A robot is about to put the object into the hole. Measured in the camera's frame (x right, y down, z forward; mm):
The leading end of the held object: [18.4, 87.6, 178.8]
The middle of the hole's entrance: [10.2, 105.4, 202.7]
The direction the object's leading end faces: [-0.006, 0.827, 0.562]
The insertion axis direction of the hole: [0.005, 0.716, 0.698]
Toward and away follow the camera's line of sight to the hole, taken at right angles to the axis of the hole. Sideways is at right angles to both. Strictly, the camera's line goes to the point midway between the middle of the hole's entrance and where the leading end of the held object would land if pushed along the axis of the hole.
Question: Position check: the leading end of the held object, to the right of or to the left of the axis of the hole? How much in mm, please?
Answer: right, 9.1 mm
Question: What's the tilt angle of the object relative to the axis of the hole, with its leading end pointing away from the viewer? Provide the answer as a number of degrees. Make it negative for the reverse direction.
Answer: -10.0
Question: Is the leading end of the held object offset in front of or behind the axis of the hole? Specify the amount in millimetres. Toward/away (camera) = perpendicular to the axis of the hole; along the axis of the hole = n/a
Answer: in front, 3.1 mm
